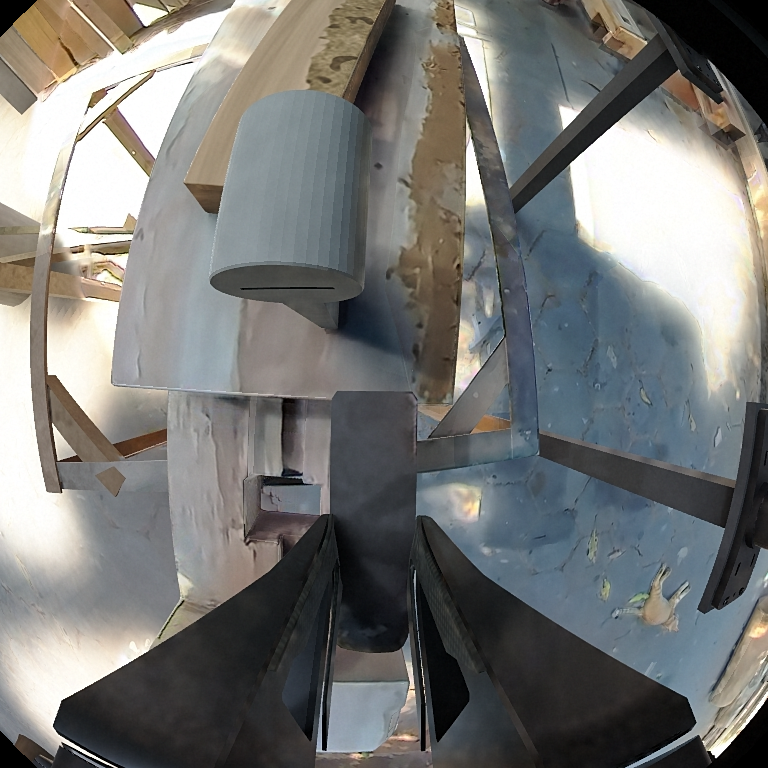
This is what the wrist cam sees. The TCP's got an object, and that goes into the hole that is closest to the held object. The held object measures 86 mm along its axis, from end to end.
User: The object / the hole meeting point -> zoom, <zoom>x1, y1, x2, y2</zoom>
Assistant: <zoom>50, 160, 510, 620</zoom>
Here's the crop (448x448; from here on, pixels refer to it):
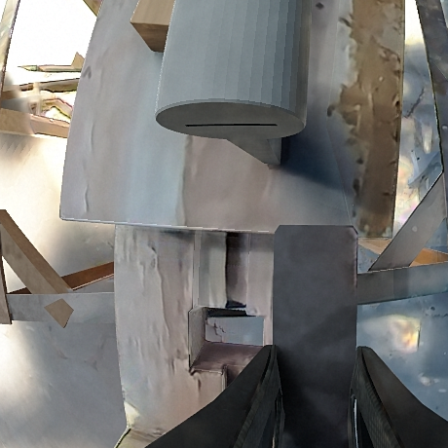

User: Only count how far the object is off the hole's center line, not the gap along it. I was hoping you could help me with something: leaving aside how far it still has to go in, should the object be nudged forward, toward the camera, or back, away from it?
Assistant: forward

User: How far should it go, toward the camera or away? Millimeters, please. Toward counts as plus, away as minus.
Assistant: +4.8 mm

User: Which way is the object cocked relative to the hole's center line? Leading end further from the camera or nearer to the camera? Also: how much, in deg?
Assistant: 0°

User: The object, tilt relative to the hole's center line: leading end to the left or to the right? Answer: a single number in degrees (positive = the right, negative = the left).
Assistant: -1

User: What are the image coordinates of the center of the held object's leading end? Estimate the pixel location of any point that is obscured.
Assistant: (316, 224)

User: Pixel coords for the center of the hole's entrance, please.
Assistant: (229, 124)

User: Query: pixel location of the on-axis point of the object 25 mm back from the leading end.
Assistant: (314, 315)

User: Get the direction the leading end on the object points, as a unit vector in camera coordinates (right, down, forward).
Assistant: [0.02, -1.00, -0.01]

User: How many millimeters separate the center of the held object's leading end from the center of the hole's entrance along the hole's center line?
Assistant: 24.8 mm

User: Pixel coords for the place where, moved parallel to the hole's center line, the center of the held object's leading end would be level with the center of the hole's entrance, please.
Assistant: (319, 133)
